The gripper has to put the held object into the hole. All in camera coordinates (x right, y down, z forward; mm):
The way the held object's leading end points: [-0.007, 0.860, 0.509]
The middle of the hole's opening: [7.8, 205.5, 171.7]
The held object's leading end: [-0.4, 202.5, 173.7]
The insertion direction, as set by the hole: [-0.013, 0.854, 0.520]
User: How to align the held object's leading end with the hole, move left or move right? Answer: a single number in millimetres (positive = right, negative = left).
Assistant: 8

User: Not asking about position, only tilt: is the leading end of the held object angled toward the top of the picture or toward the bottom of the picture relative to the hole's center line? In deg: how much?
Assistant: 0.7° down

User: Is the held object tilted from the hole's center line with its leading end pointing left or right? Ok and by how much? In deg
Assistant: 0.3° right

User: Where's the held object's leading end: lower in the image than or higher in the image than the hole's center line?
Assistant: Higher
